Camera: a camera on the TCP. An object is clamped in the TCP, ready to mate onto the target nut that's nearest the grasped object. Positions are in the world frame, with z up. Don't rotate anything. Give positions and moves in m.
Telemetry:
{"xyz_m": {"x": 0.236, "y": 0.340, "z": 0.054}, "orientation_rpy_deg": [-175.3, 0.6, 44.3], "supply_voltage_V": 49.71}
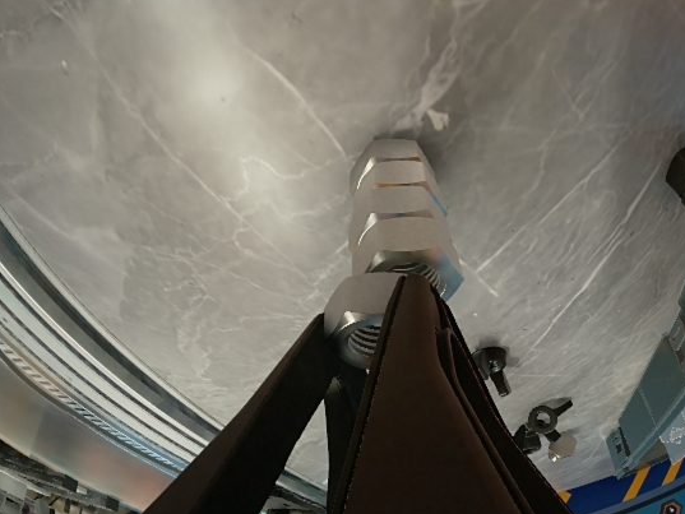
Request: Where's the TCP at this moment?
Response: {"x": 0.236, "y": 0.340, "z": 0.054}
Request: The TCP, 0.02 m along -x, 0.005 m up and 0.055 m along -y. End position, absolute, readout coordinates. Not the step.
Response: {"x": 0.216, "y": 0.285, "z": 0.059}
